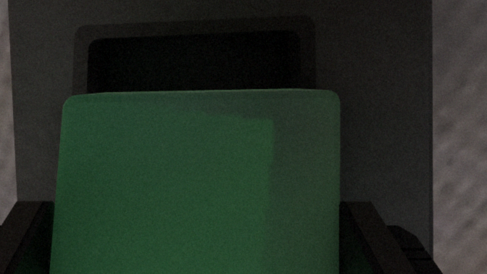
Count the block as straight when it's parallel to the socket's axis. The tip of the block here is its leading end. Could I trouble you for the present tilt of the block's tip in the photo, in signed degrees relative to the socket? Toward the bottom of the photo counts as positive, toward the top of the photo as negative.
+5°
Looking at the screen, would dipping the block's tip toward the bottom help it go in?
No
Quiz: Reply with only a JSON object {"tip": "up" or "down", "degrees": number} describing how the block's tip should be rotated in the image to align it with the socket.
{"tip": "up", "degrees": 5}
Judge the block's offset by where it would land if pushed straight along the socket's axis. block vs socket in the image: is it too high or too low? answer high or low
low
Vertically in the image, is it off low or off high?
Low
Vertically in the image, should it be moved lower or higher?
Higher
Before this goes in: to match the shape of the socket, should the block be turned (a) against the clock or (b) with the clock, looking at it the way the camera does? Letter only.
a
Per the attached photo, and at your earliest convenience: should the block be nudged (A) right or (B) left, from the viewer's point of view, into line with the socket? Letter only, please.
B
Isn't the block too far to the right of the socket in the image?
Yes
